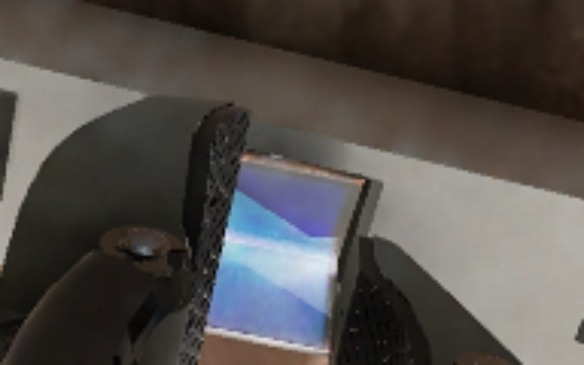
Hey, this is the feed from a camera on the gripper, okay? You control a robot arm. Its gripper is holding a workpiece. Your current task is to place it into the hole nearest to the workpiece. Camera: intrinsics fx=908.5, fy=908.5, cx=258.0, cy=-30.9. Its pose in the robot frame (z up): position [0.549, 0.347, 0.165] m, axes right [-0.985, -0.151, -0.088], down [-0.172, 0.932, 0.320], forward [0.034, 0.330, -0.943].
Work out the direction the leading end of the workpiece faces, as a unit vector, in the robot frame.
[0.03, -0.17, -0.99]
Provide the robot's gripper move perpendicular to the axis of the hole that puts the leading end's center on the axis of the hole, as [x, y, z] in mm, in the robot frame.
[-3.4, 7.3, 0.0]
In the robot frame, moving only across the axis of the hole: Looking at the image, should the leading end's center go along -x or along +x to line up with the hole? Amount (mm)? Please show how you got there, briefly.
Move right ≈ 2.8 mm, along [-1.00, -0.09, 0.00]
Move to the far side ≈ 7.5 mm, along [-0.09, 1.00, 0.00]
x: 2.8 × -1.0 + 7.5 × -0.09 = -3.5 mm
So: 3.5 mm -x
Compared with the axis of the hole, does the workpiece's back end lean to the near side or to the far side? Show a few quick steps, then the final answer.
If it were straight, the workpiece would be seen about 34° from end-on
It's seen about 43° from end-on
Its back end leans 43 - 34 = 9° to the far side, so its leading end points to the near side
So: far side
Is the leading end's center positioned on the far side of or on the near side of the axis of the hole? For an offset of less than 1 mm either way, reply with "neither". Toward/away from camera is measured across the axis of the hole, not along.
near side
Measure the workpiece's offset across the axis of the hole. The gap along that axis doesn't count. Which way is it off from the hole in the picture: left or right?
Left
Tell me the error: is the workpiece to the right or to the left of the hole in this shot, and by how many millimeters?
To the left, 2.8 millimeters
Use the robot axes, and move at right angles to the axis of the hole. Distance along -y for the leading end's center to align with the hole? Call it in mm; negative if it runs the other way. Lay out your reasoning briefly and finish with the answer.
Move right ≈ 2.8 mm, along [-1.00, -0.09, 0.00]
Move to the far side ≈ 7.5 mm, along [-0.09, 1.00, 0.00]
y: 2.8 × -0.09 + 7.5 × 1.0 = 7.2 mm
So: -7.2
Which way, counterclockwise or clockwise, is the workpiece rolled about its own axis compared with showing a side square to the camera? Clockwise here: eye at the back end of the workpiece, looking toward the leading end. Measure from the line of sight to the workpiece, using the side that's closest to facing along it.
clockwise
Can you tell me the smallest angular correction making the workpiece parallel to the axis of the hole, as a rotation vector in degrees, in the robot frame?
[10, 2, 0]
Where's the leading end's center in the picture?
(285, 207)
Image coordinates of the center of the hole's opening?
(300, 219)
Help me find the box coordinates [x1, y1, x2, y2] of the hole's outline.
[221, 148, 384, 287]
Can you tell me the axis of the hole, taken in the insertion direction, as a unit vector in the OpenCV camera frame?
[0.09, -0.32, 0.94]
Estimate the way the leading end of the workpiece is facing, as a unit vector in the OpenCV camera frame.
[0.08, -0.48, 0.87]
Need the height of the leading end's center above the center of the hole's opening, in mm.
8.1
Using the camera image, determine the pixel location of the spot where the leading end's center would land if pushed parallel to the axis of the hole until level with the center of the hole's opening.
(288, 180)
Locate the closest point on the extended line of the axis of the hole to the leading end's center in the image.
(298, 248)
